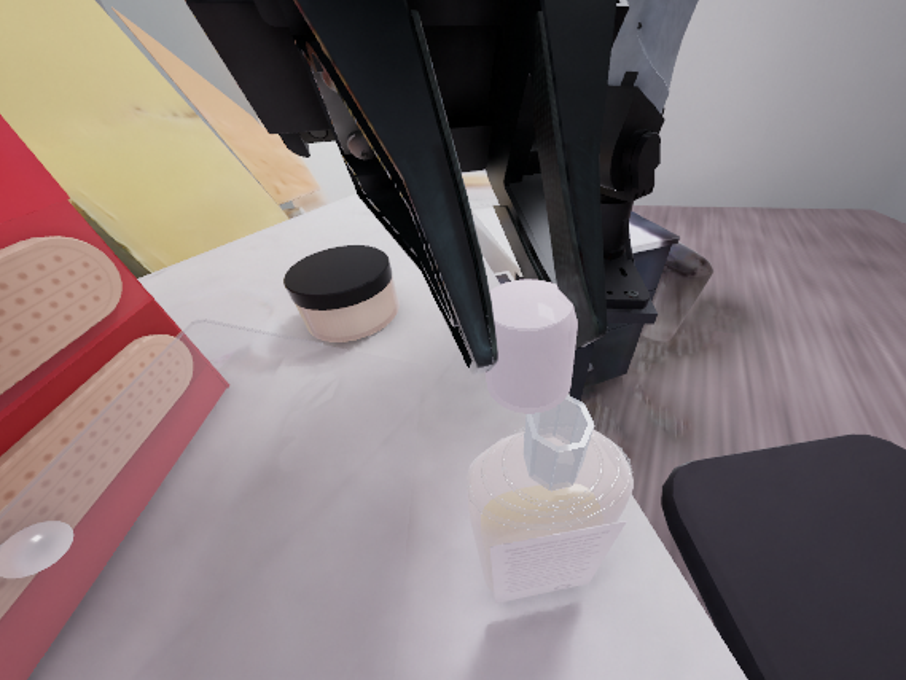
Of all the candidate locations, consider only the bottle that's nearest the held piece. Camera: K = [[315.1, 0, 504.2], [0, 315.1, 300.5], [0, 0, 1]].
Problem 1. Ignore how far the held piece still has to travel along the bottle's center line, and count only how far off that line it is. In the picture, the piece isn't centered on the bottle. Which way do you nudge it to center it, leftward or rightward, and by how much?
Rightward, 9 mm
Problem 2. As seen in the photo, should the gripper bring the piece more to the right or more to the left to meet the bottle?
It should bring it more to the right.
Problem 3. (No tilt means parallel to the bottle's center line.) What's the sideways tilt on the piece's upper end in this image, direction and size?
Left, 4°
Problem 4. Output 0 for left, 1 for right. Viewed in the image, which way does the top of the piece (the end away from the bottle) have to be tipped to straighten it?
1
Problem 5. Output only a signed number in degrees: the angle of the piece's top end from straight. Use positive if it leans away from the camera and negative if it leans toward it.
4
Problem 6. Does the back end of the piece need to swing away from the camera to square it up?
No
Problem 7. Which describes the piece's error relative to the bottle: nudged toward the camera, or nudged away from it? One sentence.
It's nudged away from the camera.
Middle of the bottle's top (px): [559, 419]
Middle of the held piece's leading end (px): [528, 378]
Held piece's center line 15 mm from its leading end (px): [527, 331]
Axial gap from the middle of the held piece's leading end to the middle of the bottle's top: 7 mm
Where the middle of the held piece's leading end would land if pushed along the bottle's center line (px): [527, 396]
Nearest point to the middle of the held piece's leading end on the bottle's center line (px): [562, 402]
